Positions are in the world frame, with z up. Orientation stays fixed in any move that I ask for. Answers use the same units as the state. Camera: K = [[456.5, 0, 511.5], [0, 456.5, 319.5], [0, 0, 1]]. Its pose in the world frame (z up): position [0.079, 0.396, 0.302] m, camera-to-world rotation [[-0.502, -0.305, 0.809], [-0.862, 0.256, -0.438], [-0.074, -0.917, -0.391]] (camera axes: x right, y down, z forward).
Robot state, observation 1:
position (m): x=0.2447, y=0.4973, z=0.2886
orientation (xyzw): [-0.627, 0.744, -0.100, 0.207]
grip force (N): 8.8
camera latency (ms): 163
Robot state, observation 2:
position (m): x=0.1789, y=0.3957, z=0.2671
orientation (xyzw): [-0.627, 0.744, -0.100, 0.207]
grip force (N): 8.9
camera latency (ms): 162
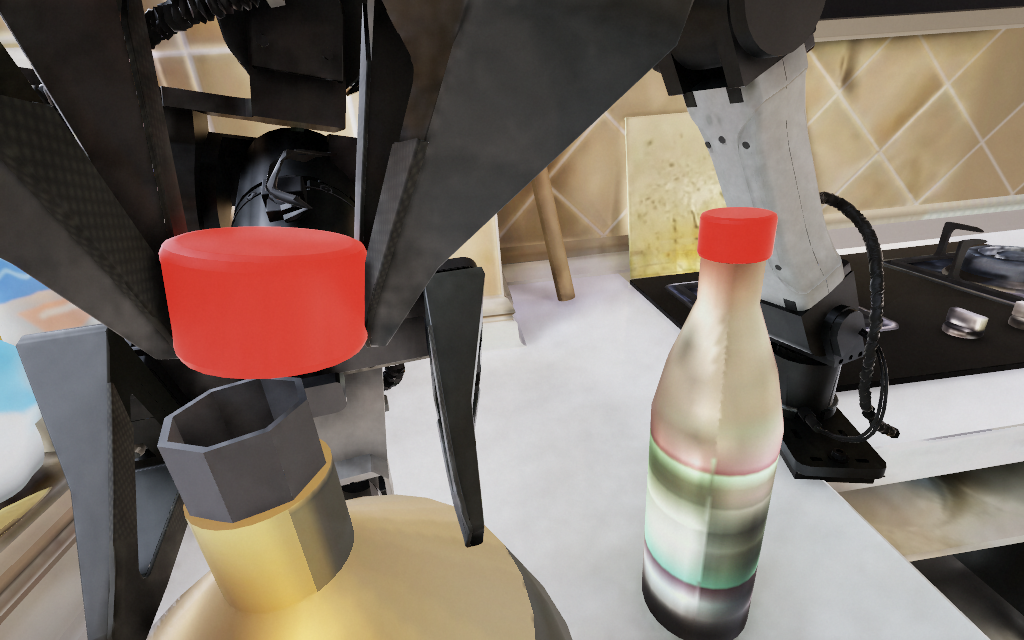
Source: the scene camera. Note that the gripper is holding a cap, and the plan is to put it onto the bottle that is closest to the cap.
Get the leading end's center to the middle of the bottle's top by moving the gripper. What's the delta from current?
x=0.0032, y=0.0104, z=-0.0118
